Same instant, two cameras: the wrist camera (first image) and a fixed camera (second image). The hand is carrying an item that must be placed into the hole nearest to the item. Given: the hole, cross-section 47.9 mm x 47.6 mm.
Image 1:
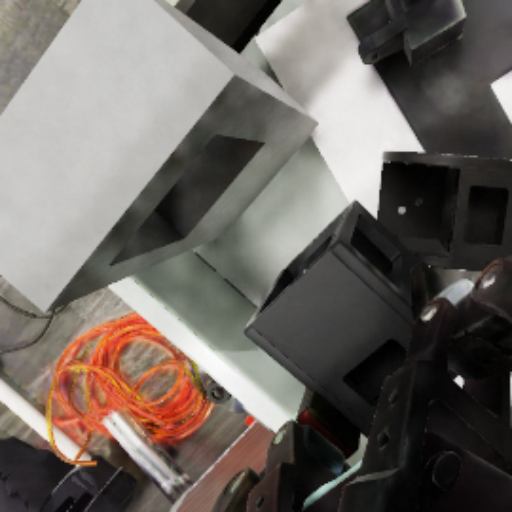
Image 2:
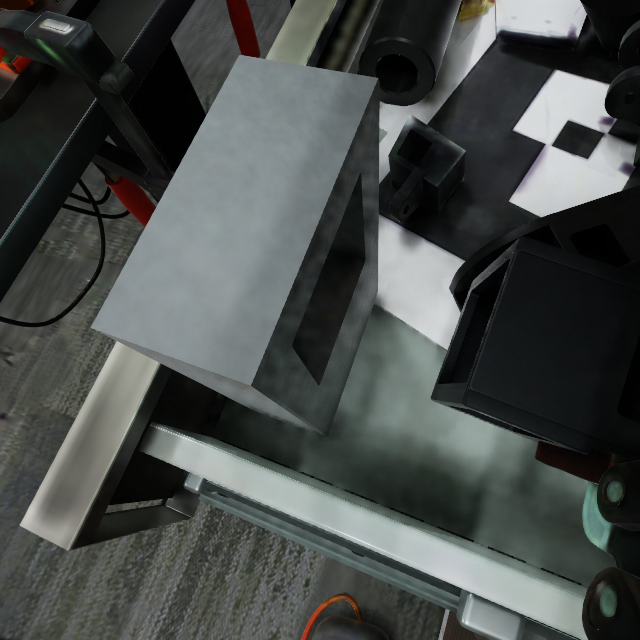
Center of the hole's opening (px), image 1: (197, 196)
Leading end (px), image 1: (303, 259)
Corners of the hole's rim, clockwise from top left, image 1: (215, 134), (265, 142), (185, 238), (107, 267)
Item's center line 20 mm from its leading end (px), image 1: (345, 297)
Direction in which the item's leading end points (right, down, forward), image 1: [-0.72, -0.68, -0.15]
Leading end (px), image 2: (468, 329)
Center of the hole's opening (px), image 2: (337, 292)
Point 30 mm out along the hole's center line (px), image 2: (441, 323)
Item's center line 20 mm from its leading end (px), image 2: (535, 354)
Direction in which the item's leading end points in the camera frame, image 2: [-0.92, -0.36, 0.13]
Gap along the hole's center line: 38.2 mm
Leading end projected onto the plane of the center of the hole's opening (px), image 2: (345, 293)
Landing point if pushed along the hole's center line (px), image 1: (219, 183)
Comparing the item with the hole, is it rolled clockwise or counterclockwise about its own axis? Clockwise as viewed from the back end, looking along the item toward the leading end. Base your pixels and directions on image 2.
Counterclockwise
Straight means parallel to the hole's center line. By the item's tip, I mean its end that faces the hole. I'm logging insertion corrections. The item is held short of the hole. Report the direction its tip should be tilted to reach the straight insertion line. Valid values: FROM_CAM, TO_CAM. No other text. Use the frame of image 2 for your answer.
FROM_CAM
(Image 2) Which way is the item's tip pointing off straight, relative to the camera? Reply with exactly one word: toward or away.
toward
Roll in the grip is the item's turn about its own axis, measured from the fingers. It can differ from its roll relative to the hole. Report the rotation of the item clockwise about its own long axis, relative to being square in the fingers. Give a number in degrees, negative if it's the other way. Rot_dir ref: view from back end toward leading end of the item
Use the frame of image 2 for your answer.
-1.4
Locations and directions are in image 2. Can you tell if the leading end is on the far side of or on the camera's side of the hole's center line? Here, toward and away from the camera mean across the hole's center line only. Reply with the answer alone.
Far side
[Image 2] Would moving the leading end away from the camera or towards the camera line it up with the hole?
Towards
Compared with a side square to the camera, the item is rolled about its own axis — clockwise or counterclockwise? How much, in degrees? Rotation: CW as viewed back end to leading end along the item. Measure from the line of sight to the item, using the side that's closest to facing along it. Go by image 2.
Clockwise, 12.5°
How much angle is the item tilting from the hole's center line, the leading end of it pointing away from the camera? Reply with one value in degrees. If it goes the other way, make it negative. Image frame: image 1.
-6.6
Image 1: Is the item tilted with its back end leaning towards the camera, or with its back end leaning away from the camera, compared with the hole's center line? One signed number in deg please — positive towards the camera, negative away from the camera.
-6.6
